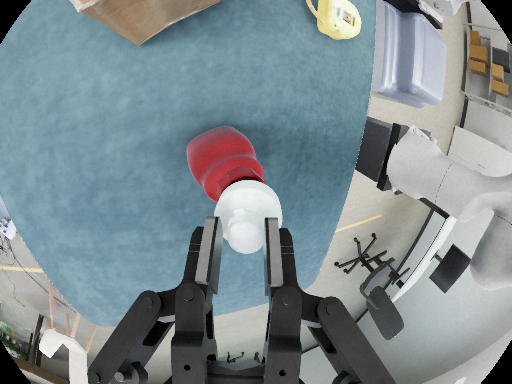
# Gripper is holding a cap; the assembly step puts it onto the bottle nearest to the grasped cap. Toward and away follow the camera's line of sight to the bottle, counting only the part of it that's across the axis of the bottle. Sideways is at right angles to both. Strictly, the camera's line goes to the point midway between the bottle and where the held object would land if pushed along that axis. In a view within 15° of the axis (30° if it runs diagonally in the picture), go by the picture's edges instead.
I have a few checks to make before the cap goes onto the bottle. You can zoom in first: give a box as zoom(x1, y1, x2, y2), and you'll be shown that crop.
zoom(170, 130, 290, 250)
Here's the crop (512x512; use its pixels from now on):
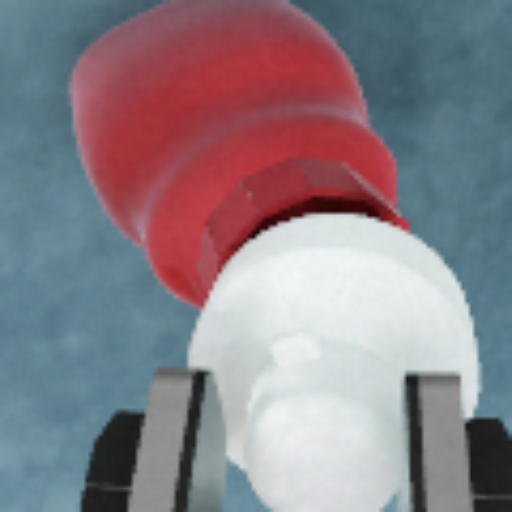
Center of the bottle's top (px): [318, 288]
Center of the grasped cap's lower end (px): [337, 339]
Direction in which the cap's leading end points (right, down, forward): [0.02, -0.38, 0.92]
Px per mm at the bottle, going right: 6.0
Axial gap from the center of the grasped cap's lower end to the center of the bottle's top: 11.6 mm
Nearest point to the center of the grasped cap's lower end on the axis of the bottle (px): [341, 325]
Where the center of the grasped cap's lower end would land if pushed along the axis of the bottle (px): [315, 301]

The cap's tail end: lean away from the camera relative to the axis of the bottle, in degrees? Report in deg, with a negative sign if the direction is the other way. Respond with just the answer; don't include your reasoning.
-17

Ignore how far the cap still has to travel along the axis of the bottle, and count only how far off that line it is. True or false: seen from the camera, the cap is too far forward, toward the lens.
False

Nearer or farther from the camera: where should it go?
nearer
